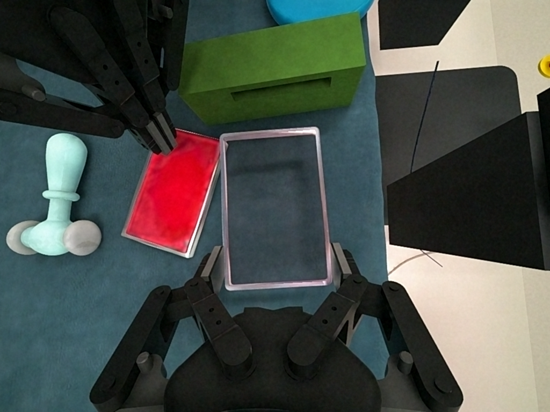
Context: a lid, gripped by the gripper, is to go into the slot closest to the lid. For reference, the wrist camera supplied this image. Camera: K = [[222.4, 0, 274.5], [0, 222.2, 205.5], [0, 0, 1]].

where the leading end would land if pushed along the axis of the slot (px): x=266, y=95

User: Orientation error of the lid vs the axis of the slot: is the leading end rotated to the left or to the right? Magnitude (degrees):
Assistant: right, 1.0 deg

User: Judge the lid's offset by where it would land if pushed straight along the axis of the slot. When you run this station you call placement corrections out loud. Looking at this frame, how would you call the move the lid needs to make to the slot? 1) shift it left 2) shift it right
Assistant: 2

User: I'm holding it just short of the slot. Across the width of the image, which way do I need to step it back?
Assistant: To the right.

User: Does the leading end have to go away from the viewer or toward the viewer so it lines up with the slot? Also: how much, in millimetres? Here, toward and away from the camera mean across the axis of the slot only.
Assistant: toward, 5.5 mm

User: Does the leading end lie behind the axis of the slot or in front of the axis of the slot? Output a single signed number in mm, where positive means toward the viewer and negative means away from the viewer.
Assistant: -5.5
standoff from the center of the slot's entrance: 34.0 mm
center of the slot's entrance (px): x=280, y=89

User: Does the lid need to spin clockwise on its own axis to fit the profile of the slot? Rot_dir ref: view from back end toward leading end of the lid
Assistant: no

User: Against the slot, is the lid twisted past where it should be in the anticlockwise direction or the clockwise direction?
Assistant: clockwise
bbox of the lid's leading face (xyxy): [220, 125, 317, 139]
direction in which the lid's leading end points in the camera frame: [-0.06, -0.99, 0.11]
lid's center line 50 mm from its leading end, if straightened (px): x=273, y=190
